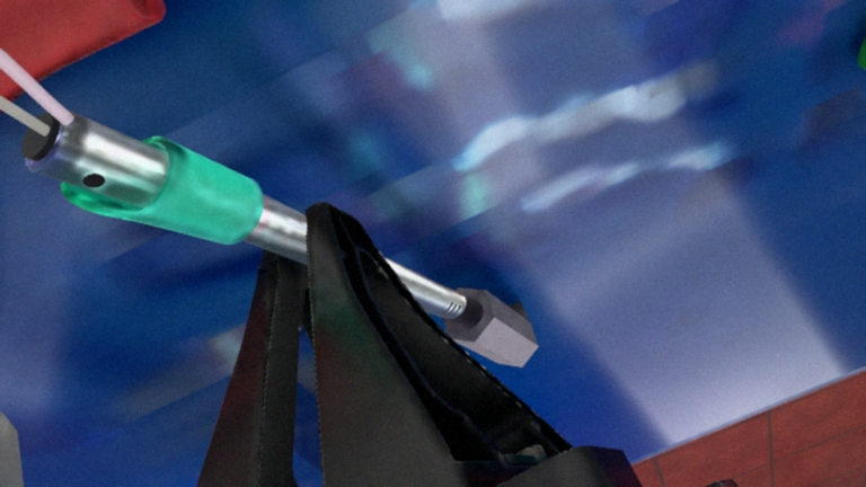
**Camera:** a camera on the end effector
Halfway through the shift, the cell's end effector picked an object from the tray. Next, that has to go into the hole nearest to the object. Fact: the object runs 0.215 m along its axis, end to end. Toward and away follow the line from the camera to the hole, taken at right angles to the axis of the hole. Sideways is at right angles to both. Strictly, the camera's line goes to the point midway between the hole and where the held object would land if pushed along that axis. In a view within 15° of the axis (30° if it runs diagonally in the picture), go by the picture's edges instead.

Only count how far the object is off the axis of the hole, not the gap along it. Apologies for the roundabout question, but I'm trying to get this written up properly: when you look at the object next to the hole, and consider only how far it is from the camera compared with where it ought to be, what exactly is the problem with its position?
It's too far from the camera

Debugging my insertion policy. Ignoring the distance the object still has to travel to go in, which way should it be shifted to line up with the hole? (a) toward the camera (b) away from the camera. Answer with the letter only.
a

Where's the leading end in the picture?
(453,305)

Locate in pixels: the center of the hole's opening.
(466,314)

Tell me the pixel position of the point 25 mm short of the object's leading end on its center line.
(415,289)

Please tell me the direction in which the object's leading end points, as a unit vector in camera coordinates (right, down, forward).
[0.48, 0.27, 0.83]

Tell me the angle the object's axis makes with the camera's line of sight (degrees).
29

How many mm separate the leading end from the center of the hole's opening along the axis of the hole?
7.1 mm

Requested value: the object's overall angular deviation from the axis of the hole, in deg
5
